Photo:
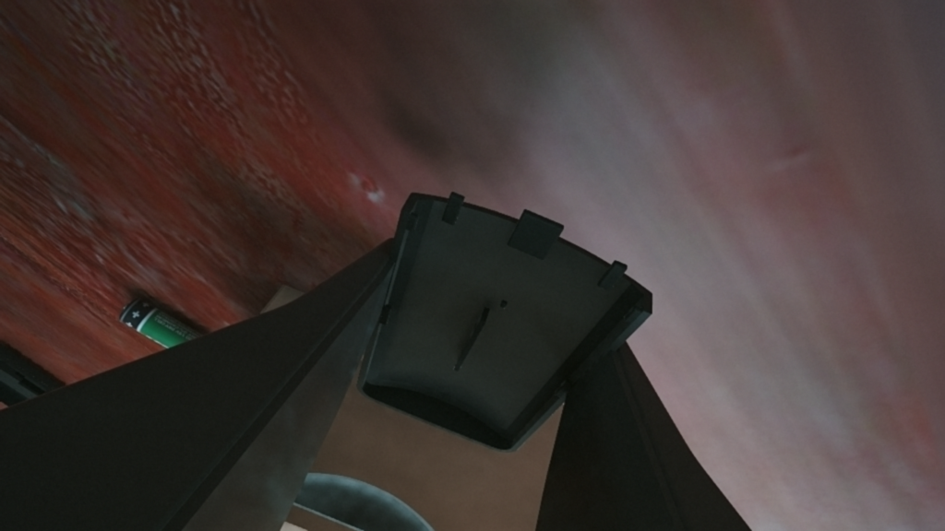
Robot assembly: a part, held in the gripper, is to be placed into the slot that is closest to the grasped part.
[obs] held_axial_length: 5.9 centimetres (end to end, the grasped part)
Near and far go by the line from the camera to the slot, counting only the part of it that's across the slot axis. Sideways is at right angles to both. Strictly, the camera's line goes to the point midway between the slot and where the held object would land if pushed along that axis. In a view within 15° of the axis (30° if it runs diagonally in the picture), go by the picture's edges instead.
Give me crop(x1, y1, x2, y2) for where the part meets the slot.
crop(160, 41, 650, 531)
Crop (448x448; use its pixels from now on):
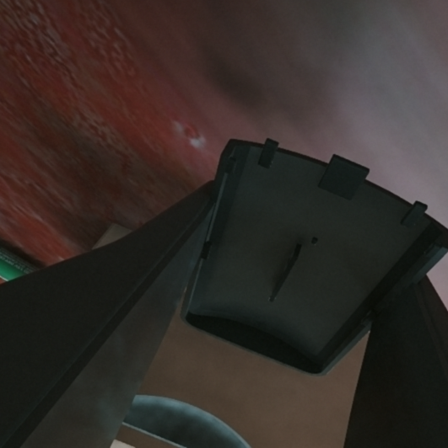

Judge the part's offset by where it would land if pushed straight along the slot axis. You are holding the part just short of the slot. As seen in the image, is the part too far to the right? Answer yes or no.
Yes

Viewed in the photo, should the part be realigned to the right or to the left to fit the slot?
Left

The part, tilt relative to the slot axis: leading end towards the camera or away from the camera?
Away

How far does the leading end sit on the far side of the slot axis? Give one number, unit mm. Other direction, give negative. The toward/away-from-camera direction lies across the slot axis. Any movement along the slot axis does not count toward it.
+9.4

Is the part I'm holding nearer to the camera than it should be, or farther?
It's farther than it should be.

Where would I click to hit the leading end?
(254, 338)

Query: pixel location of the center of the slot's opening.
(186, 425)

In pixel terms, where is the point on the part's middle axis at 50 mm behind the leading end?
(327, 209)

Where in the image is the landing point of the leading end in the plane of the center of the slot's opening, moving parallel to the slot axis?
(215, 404)

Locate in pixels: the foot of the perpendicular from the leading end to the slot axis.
(220, 360)
